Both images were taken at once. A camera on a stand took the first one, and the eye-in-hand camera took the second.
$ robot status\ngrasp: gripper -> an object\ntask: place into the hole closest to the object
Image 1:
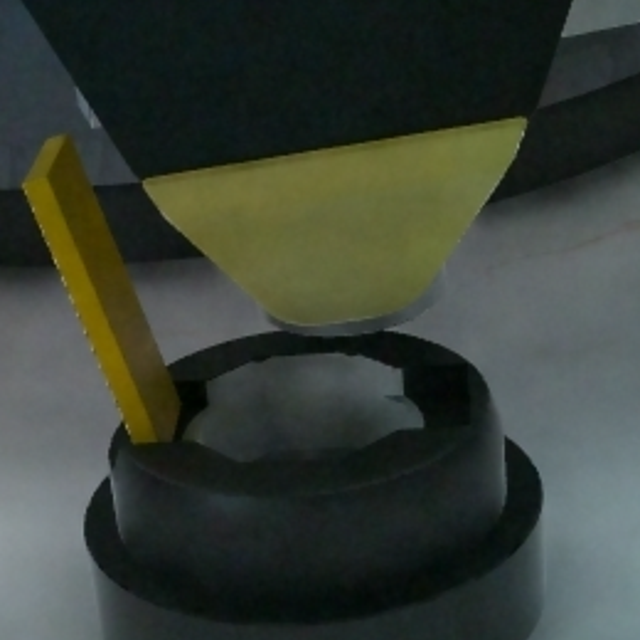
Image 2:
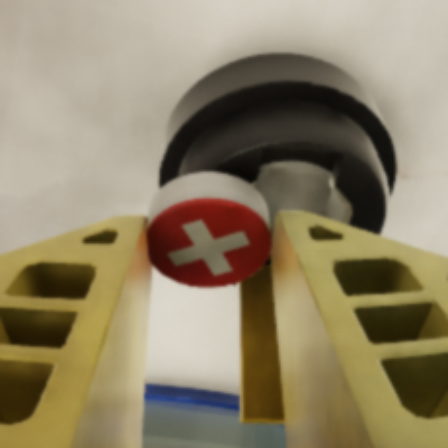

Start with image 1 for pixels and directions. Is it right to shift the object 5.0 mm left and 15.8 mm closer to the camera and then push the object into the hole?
Yes. It's already straight, so go ahead.
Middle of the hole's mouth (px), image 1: (315, 401)
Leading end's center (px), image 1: (351, 296)
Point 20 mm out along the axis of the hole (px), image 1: (300, 232)
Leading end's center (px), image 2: (207, 217)
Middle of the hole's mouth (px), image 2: (287, 218)
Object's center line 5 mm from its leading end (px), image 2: (208, 236)
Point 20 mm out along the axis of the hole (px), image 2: (300, 295)
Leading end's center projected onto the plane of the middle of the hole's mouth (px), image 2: (207, 198)
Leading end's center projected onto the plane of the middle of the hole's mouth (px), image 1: (354, 338)

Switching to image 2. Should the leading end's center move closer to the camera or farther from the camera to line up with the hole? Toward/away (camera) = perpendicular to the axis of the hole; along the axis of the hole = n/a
Farther

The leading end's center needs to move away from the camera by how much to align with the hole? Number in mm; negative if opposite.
7.1
